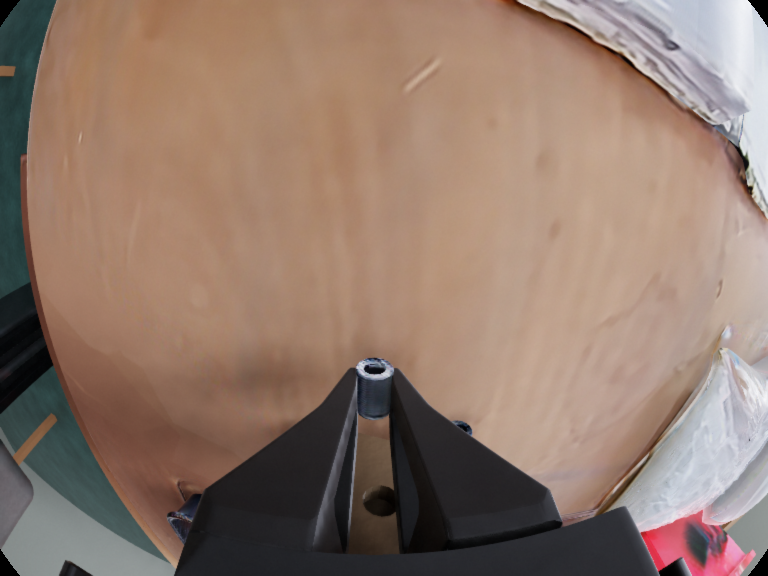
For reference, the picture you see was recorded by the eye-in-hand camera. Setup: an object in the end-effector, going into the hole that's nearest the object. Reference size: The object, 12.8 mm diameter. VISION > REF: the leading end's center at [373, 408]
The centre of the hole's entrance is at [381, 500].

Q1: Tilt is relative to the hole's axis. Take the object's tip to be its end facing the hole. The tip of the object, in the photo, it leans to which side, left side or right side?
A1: right
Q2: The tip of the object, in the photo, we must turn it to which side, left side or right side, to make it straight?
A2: left
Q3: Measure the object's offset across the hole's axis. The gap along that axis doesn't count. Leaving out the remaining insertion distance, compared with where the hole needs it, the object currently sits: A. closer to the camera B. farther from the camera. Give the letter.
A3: B
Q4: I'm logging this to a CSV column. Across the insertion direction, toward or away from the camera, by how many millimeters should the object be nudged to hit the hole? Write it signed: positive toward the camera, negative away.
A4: 17.9
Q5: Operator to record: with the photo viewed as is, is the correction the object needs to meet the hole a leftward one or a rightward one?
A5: Rightward
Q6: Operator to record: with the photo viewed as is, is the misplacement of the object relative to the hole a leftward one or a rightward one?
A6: Leftward
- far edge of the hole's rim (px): [384, 485]
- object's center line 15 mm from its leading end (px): [374, 376]
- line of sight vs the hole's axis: 31 deg
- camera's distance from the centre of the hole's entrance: 13.1 cm
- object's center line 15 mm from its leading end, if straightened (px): [379, 376]
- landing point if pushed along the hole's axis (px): [364, 461]
